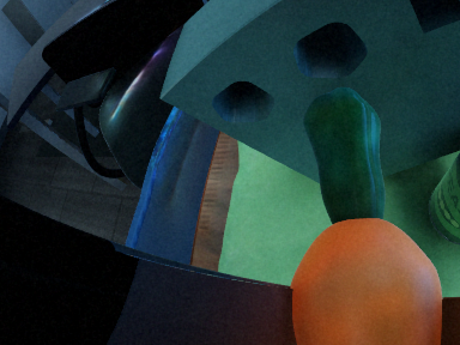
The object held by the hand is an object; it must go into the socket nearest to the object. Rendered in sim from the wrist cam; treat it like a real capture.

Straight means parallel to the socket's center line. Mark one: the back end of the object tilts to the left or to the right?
left
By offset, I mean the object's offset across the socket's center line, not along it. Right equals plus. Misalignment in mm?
-0.8 mm
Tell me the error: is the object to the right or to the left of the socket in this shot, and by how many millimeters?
To the left, 0.8 millimeters
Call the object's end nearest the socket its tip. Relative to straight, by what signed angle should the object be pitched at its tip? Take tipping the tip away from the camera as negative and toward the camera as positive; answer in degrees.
-4°
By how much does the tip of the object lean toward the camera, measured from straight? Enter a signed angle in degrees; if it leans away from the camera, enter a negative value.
4°
